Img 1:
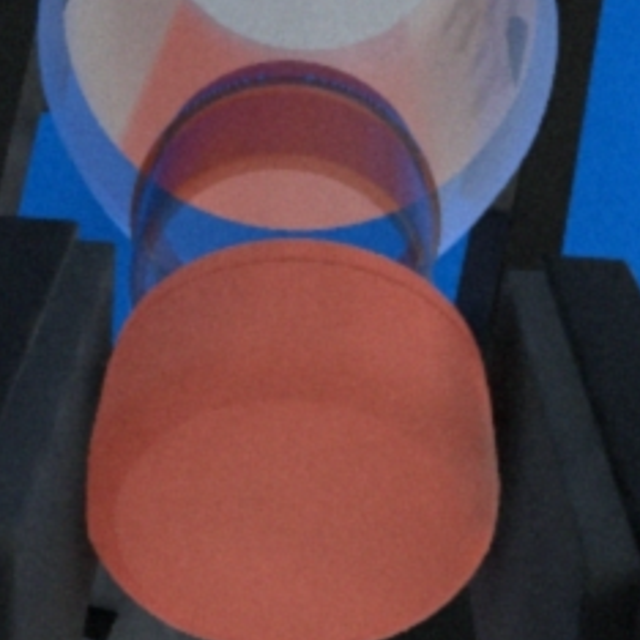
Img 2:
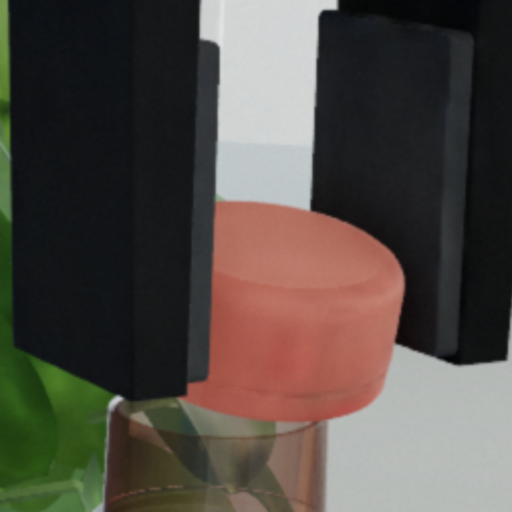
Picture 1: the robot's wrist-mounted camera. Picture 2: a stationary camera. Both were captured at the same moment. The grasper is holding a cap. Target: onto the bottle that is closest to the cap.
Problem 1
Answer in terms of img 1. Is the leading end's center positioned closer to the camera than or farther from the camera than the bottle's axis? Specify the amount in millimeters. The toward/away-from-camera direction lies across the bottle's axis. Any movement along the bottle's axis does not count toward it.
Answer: 4 mm farther
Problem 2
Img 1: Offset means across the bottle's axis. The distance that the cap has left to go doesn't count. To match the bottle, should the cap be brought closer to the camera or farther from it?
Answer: Closer
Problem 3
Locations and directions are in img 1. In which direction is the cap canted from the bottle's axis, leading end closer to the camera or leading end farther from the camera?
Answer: Closer
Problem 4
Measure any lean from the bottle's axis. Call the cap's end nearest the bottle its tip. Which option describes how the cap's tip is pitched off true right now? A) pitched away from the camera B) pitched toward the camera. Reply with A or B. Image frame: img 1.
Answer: B
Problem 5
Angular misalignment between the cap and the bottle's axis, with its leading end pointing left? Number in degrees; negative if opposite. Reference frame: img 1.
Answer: -1
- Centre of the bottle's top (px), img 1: x=281, y=295
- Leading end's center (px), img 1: x=297, y=382
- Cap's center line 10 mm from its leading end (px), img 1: x=292, y=477
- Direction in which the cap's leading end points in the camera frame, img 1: [-0.01, -0.49, 0.87]
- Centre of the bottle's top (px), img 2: x=218, y=409
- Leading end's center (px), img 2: x=255, y=365
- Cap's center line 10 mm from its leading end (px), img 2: x=268, y=284
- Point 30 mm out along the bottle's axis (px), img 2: x=231, y=152
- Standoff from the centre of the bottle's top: 6 mm
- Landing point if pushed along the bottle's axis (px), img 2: x=252, y=417
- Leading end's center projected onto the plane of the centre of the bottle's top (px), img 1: x=299, y=343
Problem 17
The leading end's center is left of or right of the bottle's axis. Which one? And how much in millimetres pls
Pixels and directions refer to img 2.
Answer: 4 mm right
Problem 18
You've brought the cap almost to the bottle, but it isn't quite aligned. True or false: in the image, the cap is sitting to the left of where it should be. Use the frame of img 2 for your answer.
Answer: False
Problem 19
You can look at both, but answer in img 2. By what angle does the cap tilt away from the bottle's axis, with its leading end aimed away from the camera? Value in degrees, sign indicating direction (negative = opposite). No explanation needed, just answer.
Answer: 10
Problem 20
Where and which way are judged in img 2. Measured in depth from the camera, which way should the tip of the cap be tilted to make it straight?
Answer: Toward the camera
